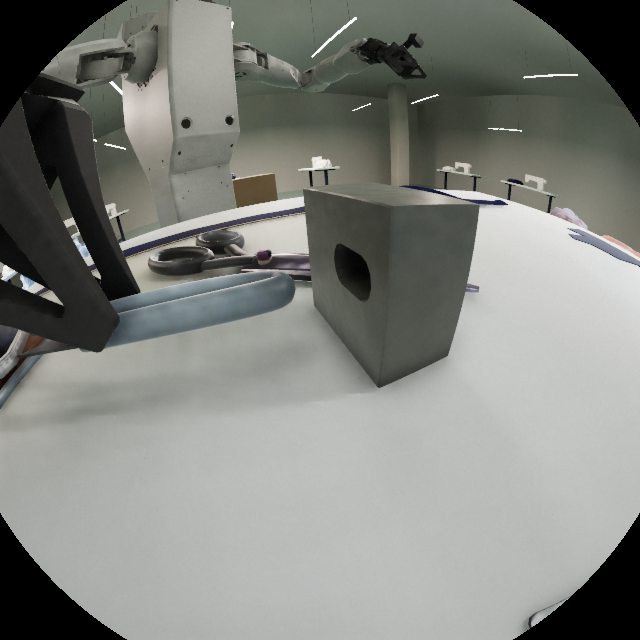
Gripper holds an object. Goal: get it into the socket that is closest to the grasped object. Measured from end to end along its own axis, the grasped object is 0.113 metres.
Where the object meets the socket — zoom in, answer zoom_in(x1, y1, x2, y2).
zoom_in(40, 110, 400, 470)
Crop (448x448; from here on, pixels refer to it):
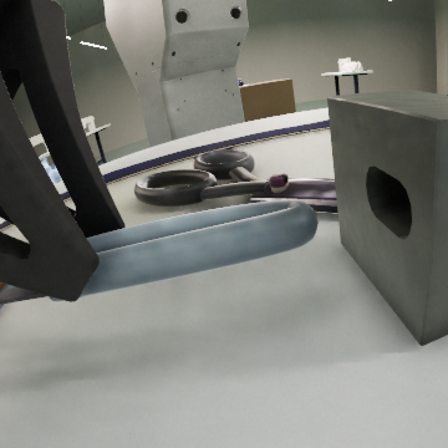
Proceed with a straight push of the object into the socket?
No. Tilt the object's rear end 5° toward the bottom of the picture and 5° toward the viewer, pivoting on its leading end. Then slide it straight in.
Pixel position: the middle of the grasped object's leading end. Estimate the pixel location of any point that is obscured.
[317, 219]
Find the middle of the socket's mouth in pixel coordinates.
[386, 200]
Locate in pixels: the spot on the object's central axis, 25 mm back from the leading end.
[213, 237]
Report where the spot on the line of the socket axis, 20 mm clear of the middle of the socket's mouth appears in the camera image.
[310, 218]
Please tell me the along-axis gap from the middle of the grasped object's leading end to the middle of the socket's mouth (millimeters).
18.5
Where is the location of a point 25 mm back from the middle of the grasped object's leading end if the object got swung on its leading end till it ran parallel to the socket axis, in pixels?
[214, 247]
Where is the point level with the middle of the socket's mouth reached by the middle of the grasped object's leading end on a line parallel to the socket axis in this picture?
[386, 202]
